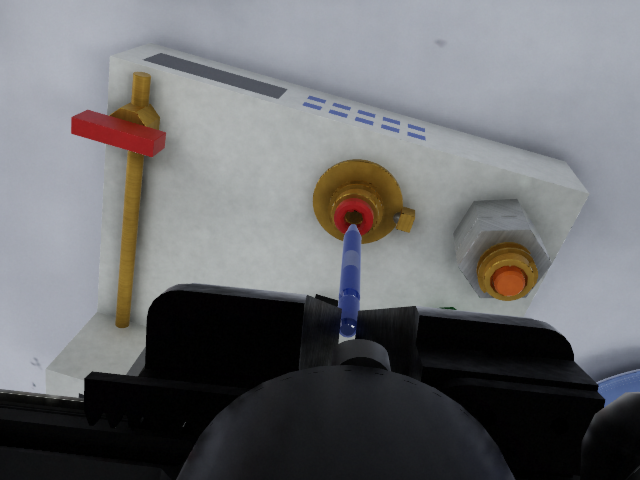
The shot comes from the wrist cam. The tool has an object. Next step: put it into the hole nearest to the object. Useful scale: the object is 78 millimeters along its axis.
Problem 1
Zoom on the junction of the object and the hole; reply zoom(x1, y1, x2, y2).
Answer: zoom(290, 190, 390, 290)
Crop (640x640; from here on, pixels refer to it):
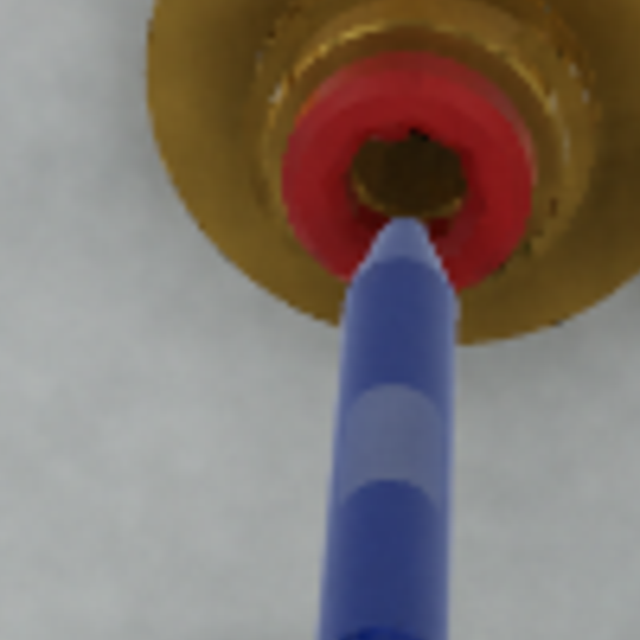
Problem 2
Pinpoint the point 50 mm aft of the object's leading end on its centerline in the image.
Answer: (383, 614)
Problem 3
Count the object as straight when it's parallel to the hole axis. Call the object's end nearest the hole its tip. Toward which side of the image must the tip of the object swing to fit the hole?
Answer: Right
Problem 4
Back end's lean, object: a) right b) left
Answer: a
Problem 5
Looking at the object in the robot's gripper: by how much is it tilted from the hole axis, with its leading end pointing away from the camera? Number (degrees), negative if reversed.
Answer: 1
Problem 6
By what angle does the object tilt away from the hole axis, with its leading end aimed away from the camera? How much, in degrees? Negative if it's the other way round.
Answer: 1
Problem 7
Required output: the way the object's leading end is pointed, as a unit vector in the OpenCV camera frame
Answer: [0.08, -0.46, 0.89]
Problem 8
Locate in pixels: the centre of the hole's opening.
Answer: (404, 194)
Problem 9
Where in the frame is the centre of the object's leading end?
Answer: (404, 239)
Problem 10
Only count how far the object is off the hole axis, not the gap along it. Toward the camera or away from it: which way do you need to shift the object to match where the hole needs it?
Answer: Toward
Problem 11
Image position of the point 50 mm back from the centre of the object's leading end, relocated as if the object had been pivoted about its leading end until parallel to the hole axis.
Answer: (318, 612)
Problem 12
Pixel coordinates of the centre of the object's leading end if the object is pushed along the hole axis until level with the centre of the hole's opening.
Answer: (407, 224)
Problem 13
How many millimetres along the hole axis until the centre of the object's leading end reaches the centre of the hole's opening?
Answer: 2 mm
